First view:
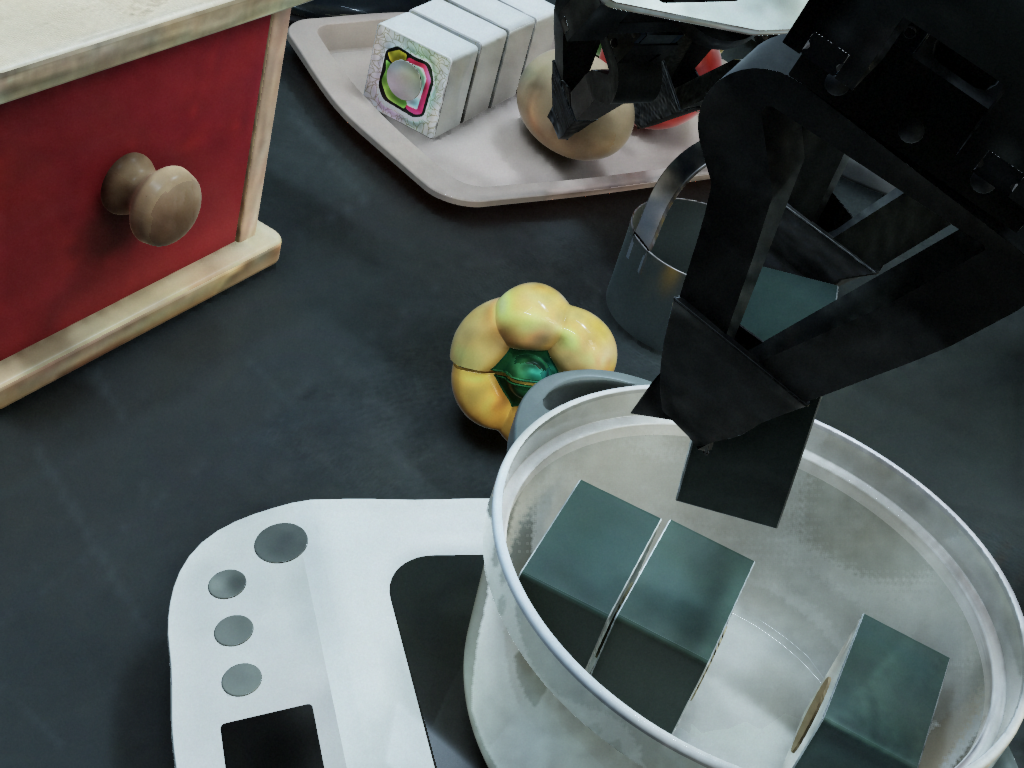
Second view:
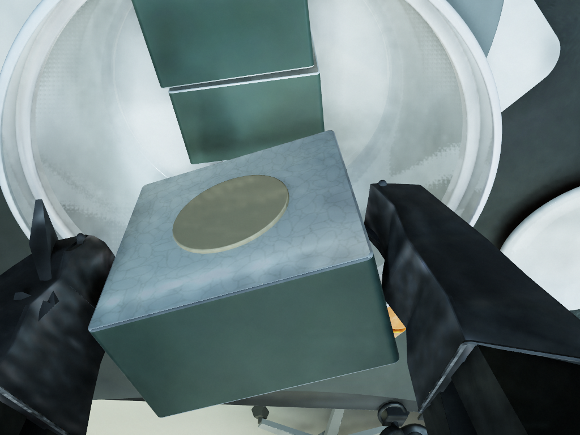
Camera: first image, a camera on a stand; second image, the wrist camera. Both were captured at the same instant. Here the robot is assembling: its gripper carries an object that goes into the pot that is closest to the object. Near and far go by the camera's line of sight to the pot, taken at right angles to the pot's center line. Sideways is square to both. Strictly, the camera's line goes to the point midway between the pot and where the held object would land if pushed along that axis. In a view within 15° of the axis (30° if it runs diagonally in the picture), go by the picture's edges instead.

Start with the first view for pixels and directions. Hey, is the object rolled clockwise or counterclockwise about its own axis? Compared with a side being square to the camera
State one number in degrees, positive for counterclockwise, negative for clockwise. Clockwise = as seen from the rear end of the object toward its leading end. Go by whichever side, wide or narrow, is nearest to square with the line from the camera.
+3
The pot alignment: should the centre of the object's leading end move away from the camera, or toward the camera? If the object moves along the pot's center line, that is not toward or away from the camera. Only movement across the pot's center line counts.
Toward
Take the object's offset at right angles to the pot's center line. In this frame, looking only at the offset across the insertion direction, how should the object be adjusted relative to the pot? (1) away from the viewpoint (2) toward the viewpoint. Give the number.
2
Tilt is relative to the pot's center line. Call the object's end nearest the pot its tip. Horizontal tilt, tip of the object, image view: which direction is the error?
Right
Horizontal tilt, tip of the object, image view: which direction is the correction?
Left
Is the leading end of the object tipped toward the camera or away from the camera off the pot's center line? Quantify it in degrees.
Toward, 1°
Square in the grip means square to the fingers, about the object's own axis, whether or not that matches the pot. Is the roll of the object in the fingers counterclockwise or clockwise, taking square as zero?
Counterclockwise
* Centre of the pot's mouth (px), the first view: [763, 563]
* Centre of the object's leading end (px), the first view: [736, 463]
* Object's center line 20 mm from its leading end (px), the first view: [760, 382]
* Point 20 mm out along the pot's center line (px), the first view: [798, 493]
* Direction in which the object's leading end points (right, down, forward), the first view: [-0.16, 0.82, 0.55]
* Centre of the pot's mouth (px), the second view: [256, 197]
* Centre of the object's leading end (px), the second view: [253, 201]
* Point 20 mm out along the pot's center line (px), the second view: [255, 256]
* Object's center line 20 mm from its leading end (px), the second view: [252, 269]
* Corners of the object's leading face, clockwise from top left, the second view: [142, 184], [333, 128], [356, 217], [186, 263]
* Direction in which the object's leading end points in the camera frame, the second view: [-0.06, -0.57, 0.82]
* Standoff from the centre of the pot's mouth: 18.8 mm
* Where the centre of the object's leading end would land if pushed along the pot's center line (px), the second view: [254, 149]
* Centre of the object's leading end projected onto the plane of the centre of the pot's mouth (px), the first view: [706, 529]
